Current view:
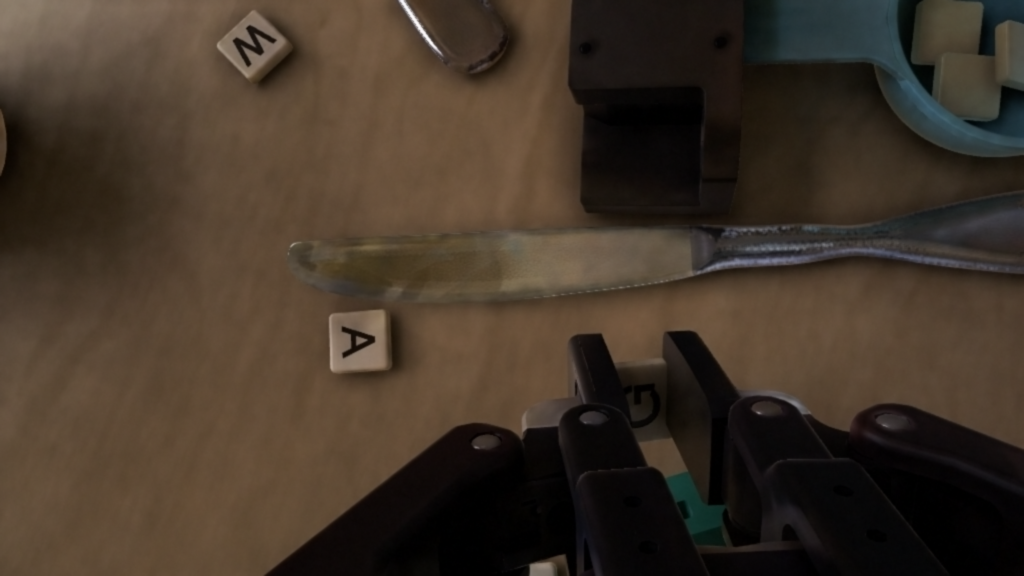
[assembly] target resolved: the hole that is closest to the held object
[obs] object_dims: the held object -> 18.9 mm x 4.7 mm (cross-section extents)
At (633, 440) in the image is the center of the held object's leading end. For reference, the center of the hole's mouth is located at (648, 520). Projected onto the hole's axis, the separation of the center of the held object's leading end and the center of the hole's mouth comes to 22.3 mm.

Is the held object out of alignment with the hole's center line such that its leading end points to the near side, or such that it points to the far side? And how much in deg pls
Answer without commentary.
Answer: Near side, 3.9 deg
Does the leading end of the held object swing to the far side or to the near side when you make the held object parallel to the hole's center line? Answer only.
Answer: Far side
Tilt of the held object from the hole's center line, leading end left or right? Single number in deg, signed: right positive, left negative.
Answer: -13.3
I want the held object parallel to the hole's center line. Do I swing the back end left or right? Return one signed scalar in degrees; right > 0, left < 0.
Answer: -13.3
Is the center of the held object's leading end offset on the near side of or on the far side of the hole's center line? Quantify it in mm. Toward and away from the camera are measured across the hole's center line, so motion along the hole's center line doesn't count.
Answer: Near side, 0.4 mm
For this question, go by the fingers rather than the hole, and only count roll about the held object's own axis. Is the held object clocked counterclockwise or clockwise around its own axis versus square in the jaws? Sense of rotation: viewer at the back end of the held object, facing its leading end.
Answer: Counterclockwise
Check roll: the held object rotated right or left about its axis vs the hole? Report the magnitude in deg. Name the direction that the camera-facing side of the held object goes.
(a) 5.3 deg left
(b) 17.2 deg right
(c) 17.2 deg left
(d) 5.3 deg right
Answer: d
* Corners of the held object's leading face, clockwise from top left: (591, 440), (669, 431), (676, 439), (596, 449)
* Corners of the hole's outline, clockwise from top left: (603, 524), (686, 499), (694, 516), (608, 542)
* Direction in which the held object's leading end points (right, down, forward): [0.06, 0.97, 0.24]
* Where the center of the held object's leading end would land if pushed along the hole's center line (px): (656, 519)
